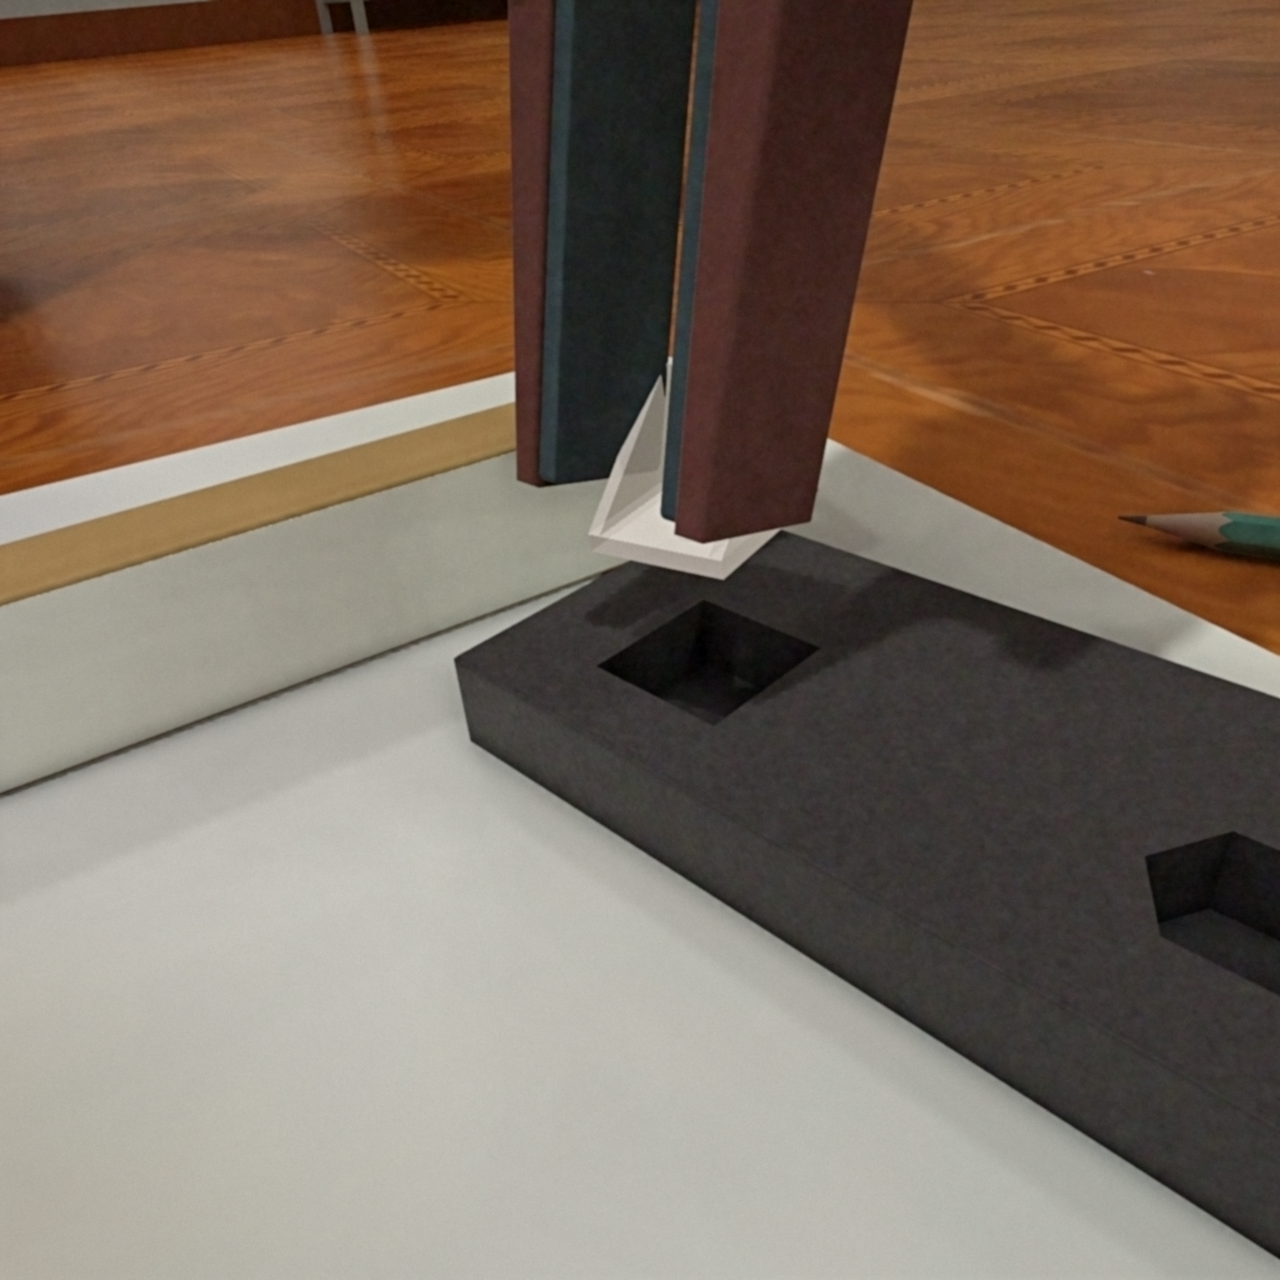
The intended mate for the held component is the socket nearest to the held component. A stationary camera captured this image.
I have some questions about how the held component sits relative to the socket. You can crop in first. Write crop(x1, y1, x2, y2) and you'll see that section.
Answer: crop(530, 360, 920, 750)
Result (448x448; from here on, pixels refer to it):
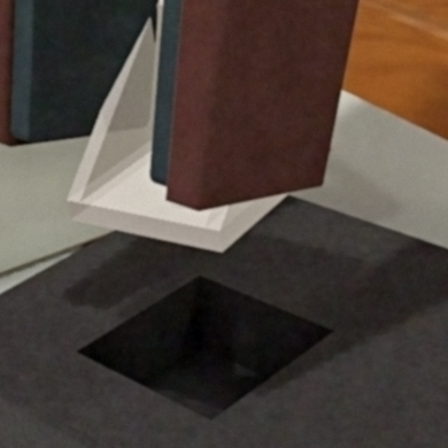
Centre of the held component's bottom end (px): (195, 193)
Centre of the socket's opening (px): (205, 341)
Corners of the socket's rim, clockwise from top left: (75, 351), (199, 275), (334, 330), (211, 420)
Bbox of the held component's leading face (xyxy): [70, 144, 318, 252]
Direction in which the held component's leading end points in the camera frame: [0.14, 0.84, 0.52]
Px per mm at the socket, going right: 8.3
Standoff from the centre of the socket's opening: 17 mm
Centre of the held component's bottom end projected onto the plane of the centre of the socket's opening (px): (201, 311)

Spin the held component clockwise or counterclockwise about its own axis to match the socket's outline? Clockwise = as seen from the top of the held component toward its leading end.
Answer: Clockwise

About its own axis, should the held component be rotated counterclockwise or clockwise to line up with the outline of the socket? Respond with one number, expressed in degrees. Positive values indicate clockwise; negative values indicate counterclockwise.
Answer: +9

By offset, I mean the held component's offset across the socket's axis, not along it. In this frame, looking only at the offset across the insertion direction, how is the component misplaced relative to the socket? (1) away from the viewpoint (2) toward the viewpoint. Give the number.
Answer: 1

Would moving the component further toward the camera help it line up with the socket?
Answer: Yes

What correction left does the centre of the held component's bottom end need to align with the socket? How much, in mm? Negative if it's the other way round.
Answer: 0

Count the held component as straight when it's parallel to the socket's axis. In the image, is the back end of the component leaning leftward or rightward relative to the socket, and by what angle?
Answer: Leftward, 4°

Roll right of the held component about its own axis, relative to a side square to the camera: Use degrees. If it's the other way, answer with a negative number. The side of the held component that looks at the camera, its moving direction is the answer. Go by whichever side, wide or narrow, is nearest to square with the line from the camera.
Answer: -36

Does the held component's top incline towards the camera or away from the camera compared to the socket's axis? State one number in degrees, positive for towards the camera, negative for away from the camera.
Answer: -1

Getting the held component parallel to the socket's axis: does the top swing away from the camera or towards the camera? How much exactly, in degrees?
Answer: Towards, 1 degree
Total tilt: 4 degrees
